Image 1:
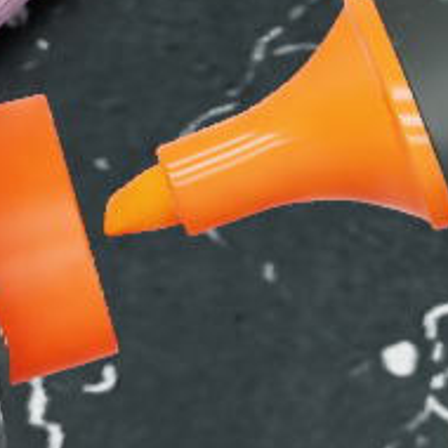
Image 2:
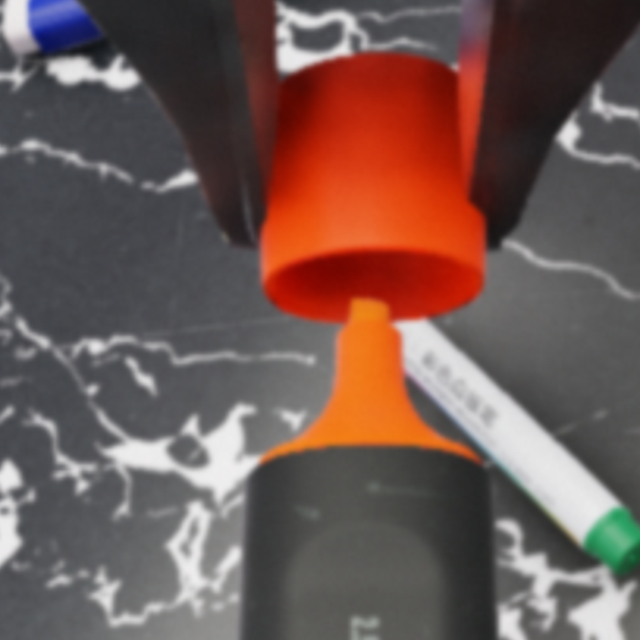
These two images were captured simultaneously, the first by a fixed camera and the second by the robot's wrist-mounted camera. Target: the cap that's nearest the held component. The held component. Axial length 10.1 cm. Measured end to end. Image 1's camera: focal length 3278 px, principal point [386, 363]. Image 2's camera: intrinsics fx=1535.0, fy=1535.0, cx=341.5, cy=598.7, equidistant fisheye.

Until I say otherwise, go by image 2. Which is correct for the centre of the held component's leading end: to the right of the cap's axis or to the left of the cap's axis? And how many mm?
0.5 mm left
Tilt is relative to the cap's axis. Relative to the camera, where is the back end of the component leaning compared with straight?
Toward the camera
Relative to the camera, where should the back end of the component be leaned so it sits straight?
Away from the camera
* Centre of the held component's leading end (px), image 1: [101, 220]
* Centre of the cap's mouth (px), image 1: [80, 221]
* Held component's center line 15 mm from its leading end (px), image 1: [271, 155]
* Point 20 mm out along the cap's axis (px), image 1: [314, 156]
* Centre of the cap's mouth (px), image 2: [373, 286]
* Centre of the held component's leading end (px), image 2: [369, 298]
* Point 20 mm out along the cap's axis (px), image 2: [374, 432]
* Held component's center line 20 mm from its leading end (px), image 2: [368, 433]
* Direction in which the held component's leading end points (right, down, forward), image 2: [0.02, -0.87, 0.49]
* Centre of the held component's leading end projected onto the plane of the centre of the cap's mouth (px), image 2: [369, 287]
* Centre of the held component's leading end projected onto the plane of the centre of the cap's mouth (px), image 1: [82, 225]
